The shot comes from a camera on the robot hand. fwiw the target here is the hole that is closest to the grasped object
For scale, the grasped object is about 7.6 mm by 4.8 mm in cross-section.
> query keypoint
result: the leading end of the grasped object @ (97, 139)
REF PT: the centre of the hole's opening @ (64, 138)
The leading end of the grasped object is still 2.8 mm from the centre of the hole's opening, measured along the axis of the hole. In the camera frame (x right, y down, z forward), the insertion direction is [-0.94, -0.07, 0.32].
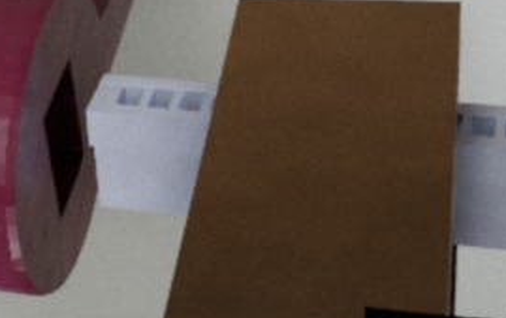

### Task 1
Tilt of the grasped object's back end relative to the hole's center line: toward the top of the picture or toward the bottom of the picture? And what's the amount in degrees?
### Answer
0°
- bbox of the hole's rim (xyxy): [43, 57, 84, 220]
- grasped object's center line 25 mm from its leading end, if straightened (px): (488, 179)
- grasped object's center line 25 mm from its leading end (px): (488, 176)

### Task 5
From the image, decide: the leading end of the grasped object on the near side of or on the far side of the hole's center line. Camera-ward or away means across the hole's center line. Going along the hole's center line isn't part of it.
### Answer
near side

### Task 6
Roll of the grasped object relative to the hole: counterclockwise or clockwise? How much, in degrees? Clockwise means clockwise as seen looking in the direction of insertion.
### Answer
clockwise, 9°
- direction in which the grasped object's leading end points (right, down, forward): [-0.94, -0.06, 0.33]
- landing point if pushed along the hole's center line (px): (57, 135)
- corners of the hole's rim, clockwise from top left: (69, 57), (84, 156), (60, 220), (43, 119)

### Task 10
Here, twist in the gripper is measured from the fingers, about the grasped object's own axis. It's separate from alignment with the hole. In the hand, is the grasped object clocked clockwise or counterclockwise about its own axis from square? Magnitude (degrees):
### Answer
clockwise, 10°
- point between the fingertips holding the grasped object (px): (352, 126)
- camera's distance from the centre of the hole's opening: 11.2 cm

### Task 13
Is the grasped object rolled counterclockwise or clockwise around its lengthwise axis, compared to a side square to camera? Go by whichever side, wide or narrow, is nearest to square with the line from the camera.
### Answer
counterclockwise
